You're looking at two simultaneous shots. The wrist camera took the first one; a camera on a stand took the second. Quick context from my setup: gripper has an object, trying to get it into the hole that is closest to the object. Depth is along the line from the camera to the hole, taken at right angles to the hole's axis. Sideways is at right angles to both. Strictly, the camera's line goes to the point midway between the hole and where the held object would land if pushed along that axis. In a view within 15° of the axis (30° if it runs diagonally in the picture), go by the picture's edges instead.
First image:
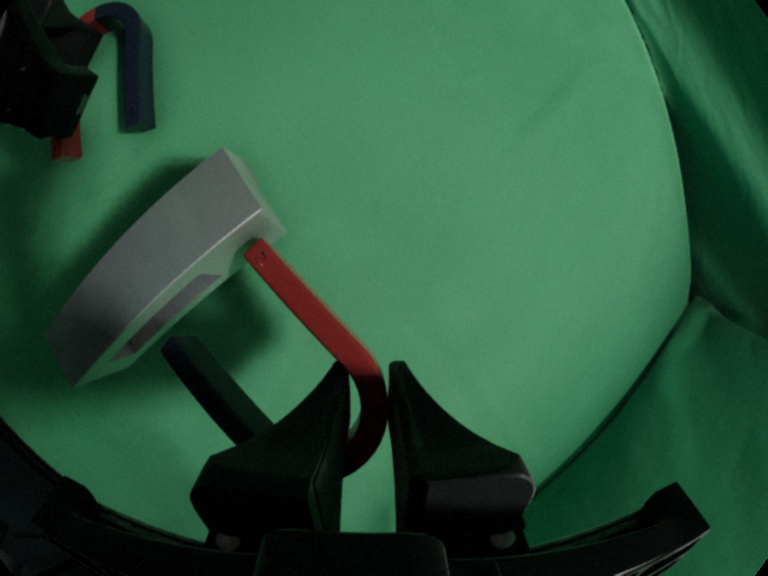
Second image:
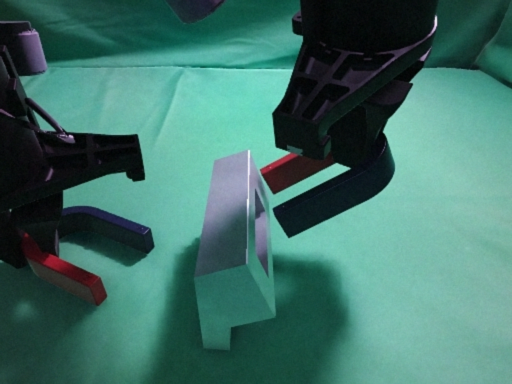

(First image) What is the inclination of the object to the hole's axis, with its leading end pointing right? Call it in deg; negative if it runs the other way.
-4
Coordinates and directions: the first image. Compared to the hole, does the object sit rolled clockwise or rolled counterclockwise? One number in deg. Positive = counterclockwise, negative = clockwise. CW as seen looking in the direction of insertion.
0
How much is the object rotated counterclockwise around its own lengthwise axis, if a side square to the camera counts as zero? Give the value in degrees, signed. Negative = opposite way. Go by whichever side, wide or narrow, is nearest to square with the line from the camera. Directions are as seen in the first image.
18
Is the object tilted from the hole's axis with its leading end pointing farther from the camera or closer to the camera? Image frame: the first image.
Farther
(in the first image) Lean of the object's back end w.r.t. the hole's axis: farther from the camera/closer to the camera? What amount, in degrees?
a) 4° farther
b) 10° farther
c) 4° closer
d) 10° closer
d
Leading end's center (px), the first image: (216, 297)
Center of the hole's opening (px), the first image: (161, 319)
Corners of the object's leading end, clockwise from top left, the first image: (259, 236), (276, 249), (185, 346), (157, 350)
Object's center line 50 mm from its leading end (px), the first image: (304, 398)
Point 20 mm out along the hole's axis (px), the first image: (188, 361)
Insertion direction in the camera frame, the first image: [-0.59, -0.81, -0.07]
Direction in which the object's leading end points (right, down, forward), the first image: [-0.70, -0.71, 0.05]
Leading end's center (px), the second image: (272, 201)
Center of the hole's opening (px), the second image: (261, 229)
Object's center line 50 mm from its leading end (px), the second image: (342, 166)
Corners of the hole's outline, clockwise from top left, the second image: (254, 187), (265, 211), (268, 279), (255, 253)
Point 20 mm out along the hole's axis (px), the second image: (293, 220)
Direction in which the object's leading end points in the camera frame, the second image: [-0.88, 0.45, 0.15]
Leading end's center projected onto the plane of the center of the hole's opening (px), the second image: (261, 204)
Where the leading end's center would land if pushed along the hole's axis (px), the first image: (205, 281)
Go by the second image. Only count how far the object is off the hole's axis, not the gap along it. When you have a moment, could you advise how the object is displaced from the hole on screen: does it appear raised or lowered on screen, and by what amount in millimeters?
Raised, 14.8 mm
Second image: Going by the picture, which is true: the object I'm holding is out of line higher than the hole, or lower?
higher
